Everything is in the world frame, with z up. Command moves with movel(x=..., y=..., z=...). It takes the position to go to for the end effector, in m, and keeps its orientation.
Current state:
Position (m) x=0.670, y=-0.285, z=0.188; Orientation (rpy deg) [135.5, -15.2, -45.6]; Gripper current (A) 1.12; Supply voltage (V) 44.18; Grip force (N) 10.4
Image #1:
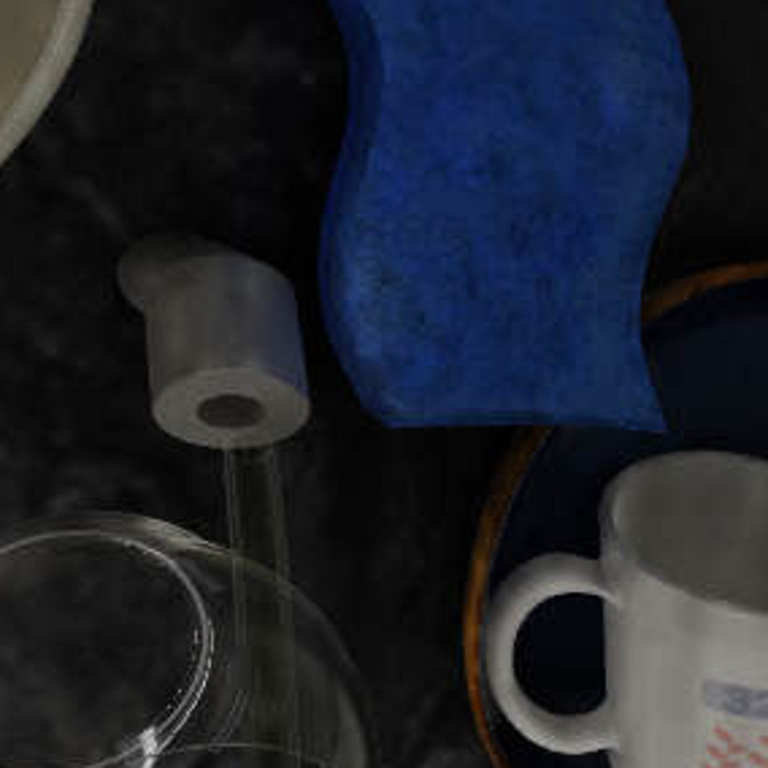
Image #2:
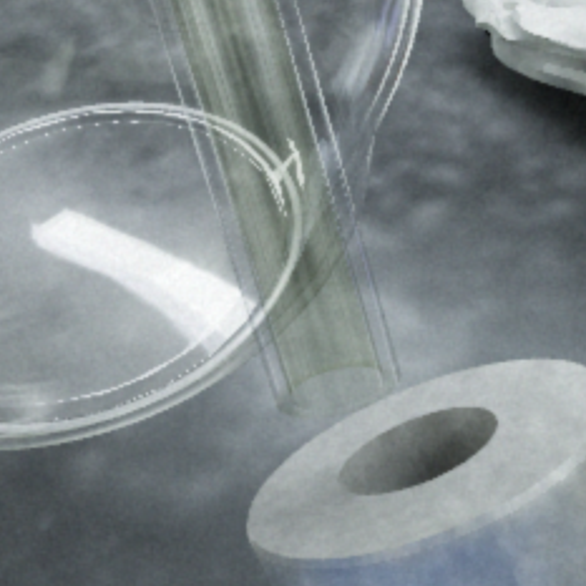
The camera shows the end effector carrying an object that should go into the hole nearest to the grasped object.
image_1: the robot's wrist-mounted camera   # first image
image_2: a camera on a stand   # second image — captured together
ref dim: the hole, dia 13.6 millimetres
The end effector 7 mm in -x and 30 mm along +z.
movel(x=0.663, y=-0.285, z=0.218)
